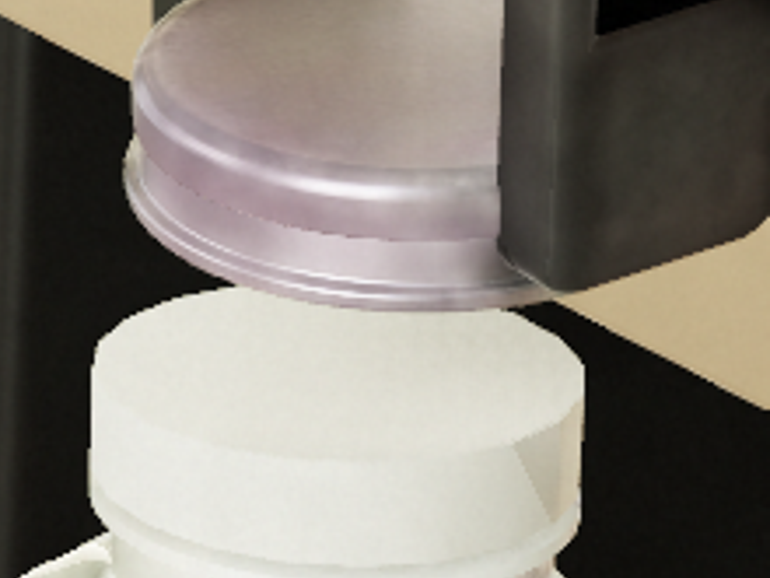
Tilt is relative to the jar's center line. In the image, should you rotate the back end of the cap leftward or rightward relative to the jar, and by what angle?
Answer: Rightward, 2°
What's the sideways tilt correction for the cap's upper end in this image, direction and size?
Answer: Right, 2°
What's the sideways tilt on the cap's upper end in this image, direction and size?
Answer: Left, 2°
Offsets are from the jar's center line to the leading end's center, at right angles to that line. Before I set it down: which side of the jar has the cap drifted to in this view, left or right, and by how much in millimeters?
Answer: Right, 5.2 millimeters
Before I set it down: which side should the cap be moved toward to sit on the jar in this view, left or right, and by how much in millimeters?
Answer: Left, 5.2 millimeters
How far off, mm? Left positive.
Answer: -5.2 mm
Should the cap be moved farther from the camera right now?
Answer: Yes
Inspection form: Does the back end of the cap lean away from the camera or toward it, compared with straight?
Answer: The back end leans 6° toward the camera.
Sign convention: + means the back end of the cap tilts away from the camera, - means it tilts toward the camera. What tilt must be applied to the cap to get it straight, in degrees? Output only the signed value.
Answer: +6
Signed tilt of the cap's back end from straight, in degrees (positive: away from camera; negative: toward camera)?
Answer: -6°
